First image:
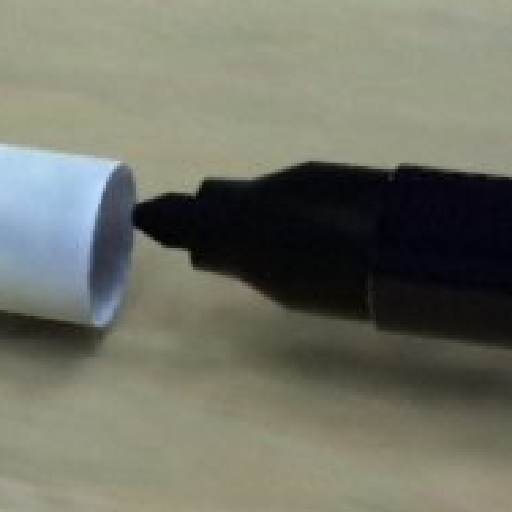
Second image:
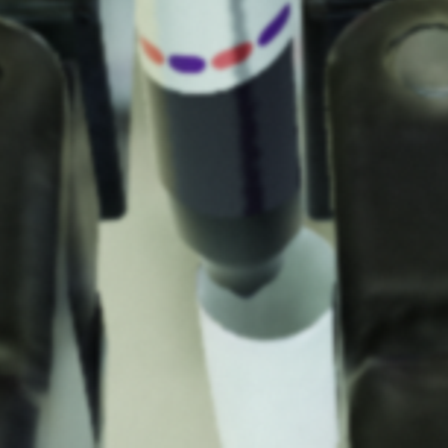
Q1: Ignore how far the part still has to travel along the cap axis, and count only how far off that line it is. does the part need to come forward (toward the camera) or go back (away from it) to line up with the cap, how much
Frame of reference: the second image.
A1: back, 2 mm

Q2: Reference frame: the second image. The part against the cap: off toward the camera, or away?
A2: toward the camera

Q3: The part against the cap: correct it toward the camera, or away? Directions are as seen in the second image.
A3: away

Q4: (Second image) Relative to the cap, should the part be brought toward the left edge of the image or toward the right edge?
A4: It should be brought toward the right edge.

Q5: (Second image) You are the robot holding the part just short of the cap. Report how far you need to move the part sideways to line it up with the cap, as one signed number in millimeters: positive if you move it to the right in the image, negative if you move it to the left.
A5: +2 mm

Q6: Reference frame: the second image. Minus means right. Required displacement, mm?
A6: -2 mm
